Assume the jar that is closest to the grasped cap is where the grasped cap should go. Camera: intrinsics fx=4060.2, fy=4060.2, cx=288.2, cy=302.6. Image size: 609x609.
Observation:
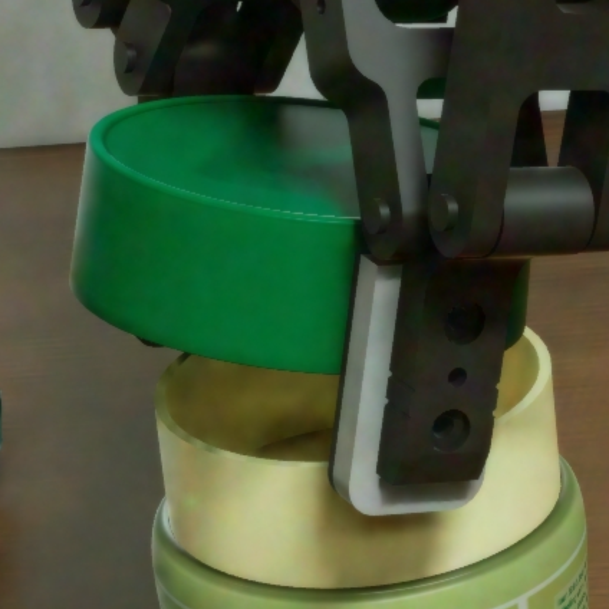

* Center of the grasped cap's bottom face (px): (297,299)
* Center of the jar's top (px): (351,378)
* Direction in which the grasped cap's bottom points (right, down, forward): [-0.10, 0.95, 0.30]
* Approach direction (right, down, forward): [0.10, 0.91, 0.40]
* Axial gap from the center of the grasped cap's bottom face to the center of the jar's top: 1.9 cm
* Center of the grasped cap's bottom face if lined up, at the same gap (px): (339,262)
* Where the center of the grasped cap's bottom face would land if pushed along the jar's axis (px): (310,417)

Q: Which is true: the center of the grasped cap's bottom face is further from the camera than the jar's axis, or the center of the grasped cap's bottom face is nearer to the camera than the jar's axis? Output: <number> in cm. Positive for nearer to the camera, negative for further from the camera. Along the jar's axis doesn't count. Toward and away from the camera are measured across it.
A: 1.2

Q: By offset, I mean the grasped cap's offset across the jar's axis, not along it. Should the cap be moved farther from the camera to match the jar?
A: Yes

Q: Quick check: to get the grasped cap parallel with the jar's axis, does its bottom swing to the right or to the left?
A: Right

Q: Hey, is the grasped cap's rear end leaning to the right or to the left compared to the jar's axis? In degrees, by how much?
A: Right, 12°

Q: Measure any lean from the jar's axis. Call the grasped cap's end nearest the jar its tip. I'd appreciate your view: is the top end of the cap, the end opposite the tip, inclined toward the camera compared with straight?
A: No

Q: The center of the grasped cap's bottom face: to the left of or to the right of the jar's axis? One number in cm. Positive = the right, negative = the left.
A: -0.7

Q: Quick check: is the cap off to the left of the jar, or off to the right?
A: It's off to the left.
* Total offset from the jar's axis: 1.4 cm
